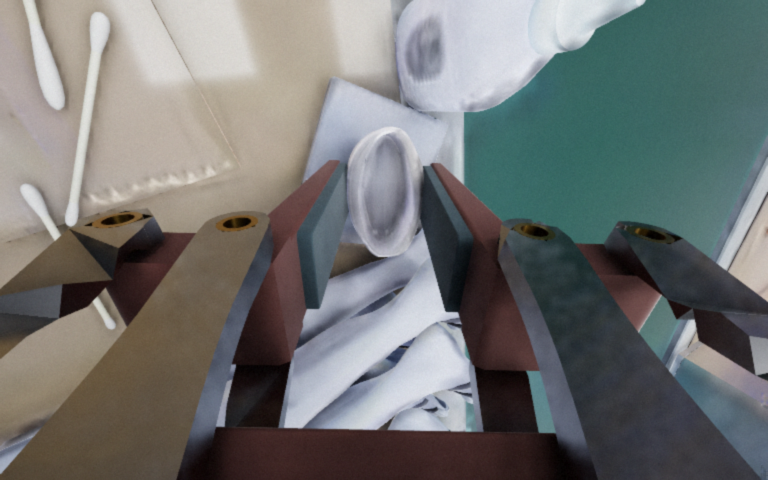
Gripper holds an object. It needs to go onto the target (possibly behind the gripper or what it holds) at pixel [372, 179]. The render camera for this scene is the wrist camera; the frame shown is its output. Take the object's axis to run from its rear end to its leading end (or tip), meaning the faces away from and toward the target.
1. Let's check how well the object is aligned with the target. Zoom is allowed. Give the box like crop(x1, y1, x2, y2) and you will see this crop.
crop(230, 50, 520, 340)
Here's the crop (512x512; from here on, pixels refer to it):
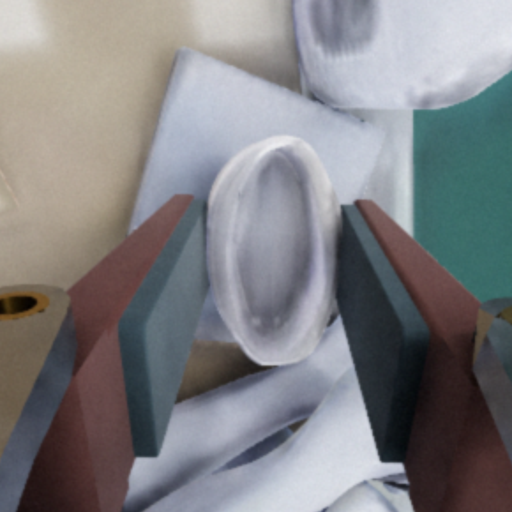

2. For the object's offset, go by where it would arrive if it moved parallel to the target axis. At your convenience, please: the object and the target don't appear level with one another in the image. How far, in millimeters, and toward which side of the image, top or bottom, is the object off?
Toward the top, 1.6 mm

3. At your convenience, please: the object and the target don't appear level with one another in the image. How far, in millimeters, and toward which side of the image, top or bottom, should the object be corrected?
Toward the bottom, 1.6 mm
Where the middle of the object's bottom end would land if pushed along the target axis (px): [237, 223]
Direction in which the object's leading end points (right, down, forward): [-0.18, -0.43, 0.88]
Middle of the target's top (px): [250, 228]
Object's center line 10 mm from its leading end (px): [272, 254]
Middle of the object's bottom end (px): [264, 242]

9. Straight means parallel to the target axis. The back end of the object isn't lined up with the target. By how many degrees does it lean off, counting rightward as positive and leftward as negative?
-12°

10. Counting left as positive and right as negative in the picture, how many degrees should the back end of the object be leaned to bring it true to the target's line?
-12°
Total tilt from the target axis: 12°
